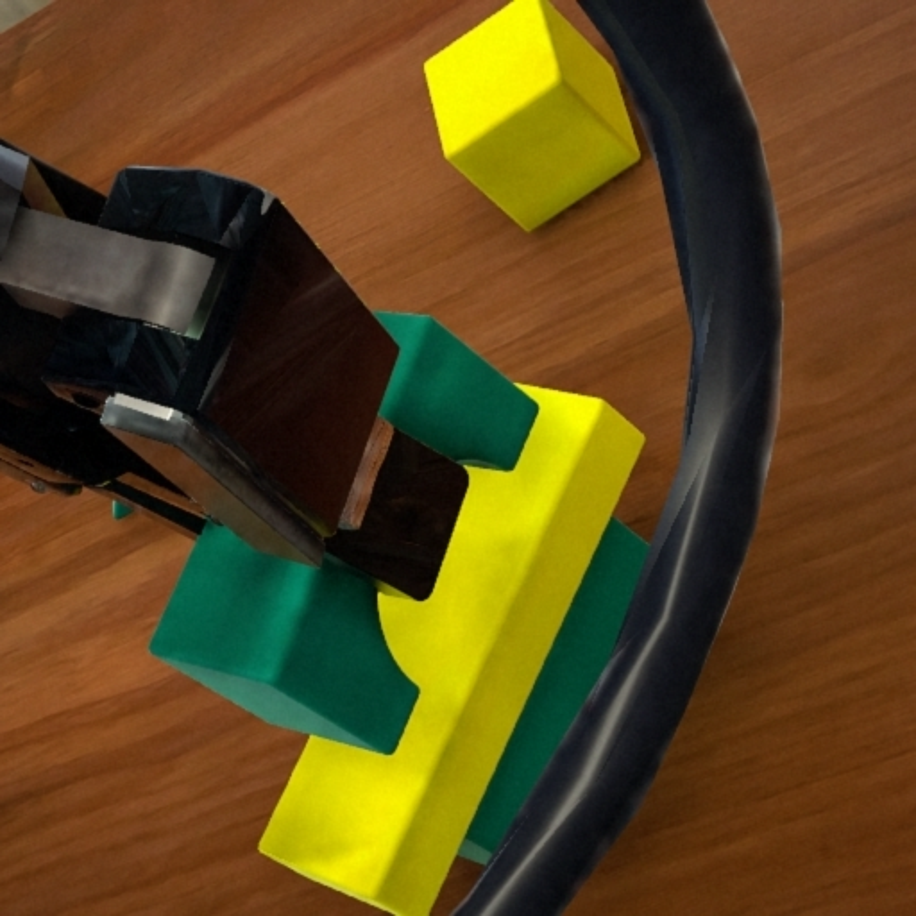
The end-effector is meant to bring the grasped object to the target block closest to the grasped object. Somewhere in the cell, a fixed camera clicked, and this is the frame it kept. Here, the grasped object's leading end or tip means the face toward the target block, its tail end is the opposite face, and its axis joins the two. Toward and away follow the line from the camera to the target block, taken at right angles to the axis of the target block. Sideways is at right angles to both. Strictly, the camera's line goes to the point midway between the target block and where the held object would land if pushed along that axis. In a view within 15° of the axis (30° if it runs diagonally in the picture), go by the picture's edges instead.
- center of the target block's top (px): (427, 623)
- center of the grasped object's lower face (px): (406, 566)
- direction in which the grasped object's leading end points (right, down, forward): [0.59, 0.45, 0.67]
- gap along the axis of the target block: 19 mm
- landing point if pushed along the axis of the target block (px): (477, 615)
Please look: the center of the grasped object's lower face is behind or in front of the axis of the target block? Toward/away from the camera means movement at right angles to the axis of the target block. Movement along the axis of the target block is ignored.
in front
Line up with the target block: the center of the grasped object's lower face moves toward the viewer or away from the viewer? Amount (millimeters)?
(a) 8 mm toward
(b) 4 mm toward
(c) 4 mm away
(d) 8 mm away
d
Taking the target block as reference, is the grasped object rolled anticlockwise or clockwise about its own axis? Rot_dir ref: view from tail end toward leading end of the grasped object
anticlockwise
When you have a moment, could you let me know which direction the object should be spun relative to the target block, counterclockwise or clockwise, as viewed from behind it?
Clockwise
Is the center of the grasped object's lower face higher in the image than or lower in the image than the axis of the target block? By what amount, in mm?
higher, 6 mm
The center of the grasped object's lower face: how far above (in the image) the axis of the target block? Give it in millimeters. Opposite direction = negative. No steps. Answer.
+6
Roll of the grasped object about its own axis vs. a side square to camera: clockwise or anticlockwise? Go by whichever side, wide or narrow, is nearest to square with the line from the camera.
anticlockwise
